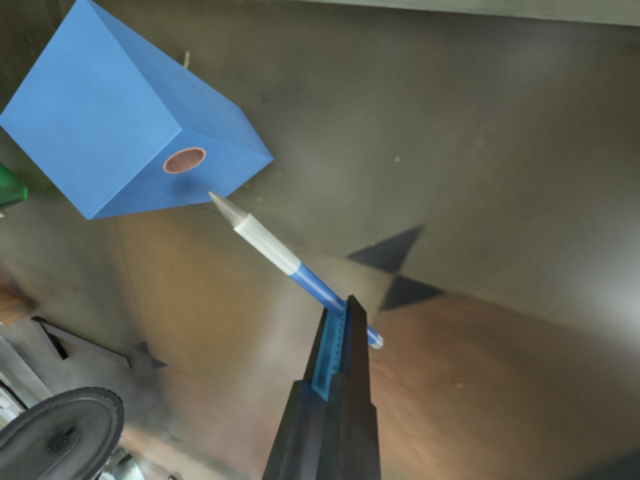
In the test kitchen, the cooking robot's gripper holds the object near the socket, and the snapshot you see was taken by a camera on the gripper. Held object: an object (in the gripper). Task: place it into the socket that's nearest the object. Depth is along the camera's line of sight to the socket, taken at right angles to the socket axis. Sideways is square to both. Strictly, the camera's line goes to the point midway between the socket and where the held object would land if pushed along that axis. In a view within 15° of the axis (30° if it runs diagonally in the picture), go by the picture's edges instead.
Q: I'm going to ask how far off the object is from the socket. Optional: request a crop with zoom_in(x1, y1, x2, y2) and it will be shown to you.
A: zoom_in(140, 110, 300, 270)
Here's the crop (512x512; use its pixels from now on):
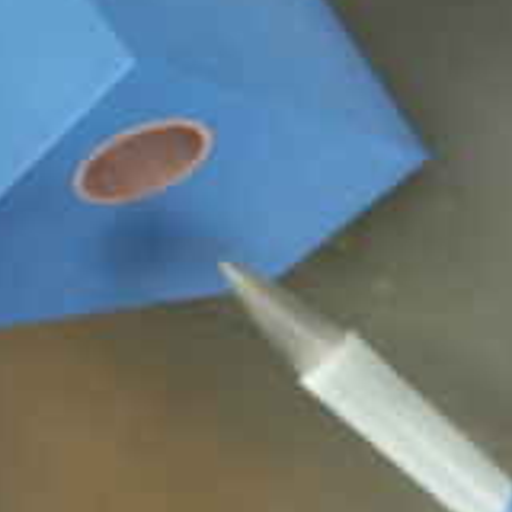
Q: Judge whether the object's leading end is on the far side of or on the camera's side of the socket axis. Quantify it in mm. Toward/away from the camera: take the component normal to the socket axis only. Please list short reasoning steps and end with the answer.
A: Leading end at (221, 262), socket at (146, 163)
Gap along the axis ≈ 15.2 mm
Pushed straight in, it lands at (141, 156)
Its miss has a component of 8.2 px towards the camera
Scale that way ≈ 4.03 px/mm
Offset = 8.2 / 4.03 = 2.0 mm
Final answer: 2.0 mm to the camera's side
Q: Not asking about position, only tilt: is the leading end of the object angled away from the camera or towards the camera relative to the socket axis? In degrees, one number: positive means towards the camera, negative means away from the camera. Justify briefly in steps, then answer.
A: If it were straight, the object would be seen about 74° from end-on
It's seen about 87° from end-on
Its tail end leans 87 - 74 = 13° away from the camera, so its leading end points towards the camera
Final answer: 13
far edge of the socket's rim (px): (163, 185)
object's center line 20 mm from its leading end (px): (342, 369)
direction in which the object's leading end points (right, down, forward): [-0.61, -0.66, -0.45]
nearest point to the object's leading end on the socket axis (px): (224, 266)
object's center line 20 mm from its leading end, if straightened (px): (319, 390)
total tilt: 18°
